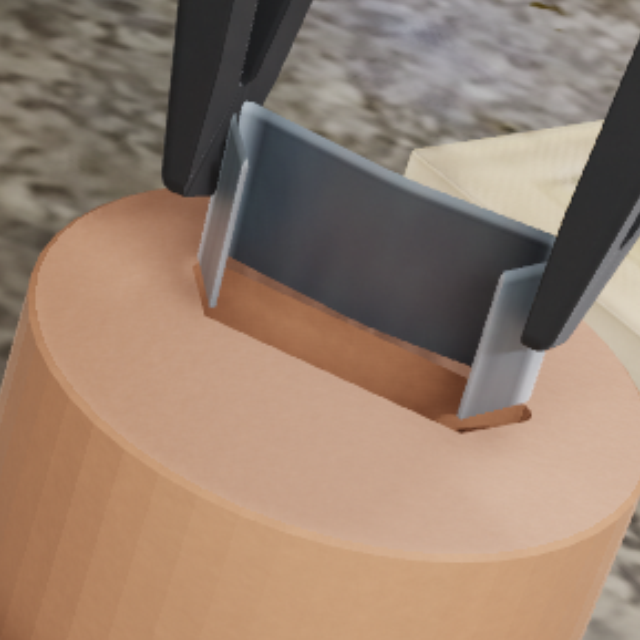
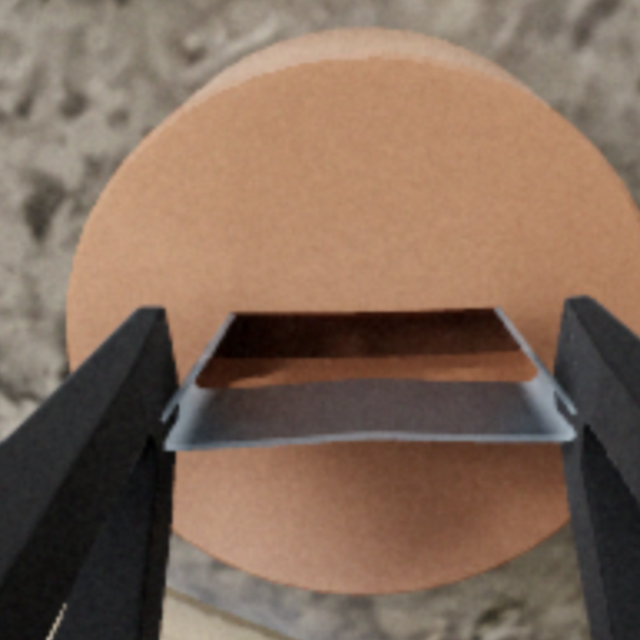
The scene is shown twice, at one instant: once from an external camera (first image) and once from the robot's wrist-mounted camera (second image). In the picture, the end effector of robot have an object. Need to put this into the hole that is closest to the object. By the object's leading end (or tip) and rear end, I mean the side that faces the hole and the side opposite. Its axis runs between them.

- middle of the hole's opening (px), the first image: [350, 353]
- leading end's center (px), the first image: [352, 338]
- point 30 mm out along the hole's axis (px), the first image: [418, 152]
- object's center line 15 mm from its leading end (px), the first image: [377, 247]
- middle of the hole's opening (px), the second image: [365, 356]
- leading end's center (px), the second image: [365, 353]
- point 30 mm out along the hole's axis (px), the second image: [367, 466]
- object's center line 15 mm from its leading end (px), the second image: [366, 384]
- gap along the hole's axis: 0.0031 m
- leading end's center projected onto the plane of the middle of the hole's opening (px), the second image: [365, 344]
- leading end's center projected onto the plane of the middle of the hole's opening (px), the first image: [345, 358]
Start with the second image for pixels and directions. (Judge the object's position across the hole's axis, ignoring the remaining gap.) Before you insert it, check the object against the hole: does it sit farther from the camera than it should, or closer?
Closer
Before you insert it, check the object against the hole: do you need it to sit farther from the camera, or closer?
Farther
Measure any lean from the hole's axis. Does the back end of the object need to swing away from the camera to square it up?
Yes
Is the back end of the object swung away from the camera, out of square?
No
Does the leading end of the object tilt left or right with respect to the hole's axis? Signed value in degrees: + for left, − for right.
0
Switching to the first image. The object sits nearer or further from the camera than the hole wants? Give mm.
Nearer, 1.7 mm.
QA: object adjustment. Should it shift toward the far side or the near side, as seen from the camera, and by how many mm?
Far side, 1.7 mm
